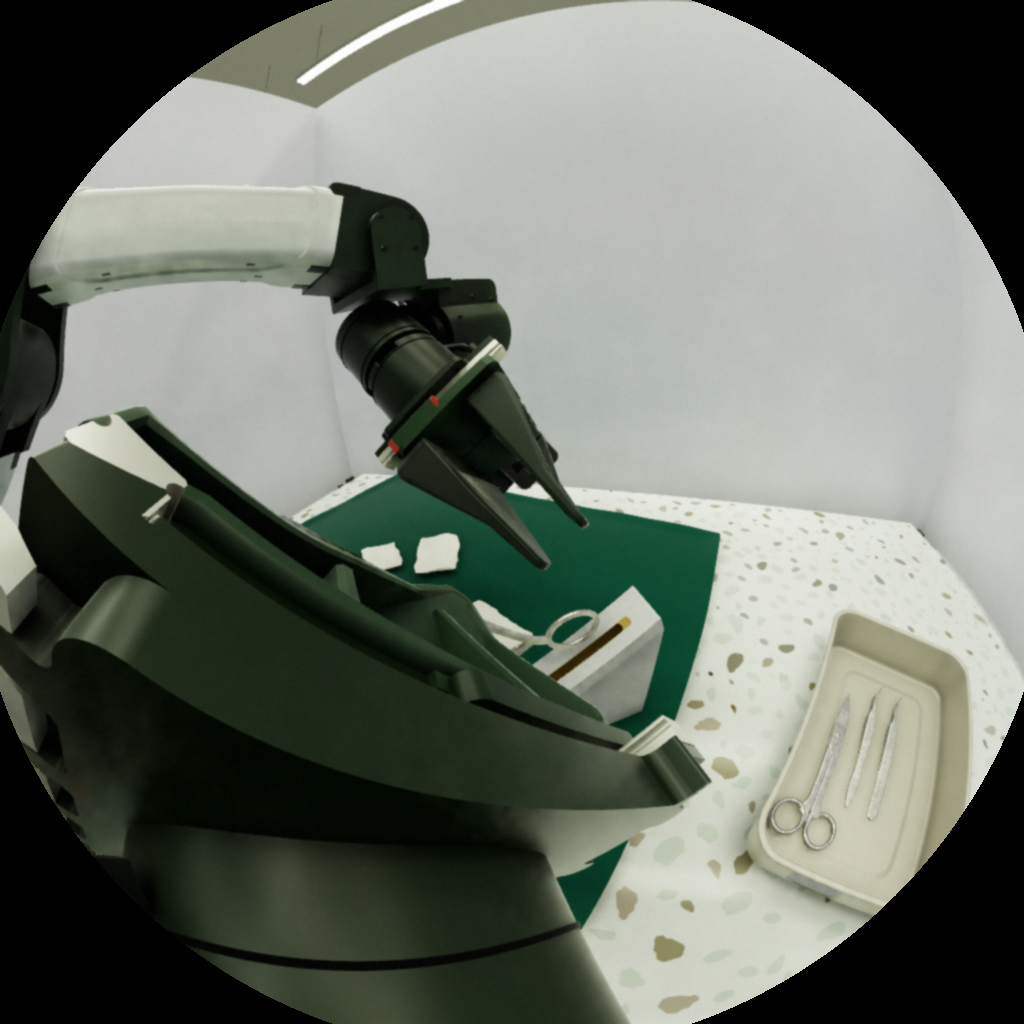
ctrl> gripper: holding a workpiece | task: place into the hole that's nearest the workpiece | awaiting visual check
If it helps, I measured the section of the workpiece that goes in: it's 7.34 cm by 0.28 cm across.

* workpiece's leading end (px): [549, 668]
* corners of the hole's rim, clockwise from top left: [501, 708], [618, 622], [624, 629], [505, 715]
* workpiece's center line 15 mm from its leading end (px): [533, 660]
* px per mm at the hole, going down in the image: 2.0
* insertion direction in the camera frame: [0.41, 0.41, 0.81]
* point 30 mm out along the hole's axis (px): [540, 670]
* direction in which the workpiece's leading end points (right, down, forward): [0.58, 0.53, 0.61]
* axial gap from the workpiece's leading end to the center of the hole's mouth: 1.9 mm
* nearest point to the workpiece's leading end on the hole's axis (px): [559, 672]
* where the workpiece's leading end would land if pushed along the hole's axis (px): [550, 668]

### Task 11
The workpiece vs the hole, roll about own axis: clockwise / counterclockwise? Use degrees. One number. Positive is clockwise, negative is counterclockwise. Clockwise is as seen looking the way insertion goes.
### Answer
-1

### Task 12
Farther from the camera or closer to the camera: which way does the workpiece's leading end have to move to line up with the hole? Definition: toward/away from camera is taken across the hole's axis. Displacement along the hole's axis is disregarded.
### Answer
closer

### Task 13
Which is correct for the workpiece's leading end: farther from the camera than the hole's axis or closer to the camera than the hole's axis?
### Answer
farther

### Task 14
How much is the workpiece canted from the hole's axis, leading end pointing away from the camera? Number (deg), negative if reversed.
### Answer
-14

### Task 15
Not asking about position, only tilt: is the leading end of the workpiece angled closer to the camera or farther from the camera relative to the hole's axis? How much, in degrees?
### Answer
14° closer

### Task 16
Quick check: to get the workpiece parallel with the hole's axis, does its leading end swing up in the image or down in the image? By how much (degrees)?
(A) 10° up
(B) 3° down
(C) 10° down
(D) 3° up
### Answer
A

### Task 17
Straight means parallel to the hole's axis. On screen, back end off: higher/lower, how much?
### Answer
Higher, 10°
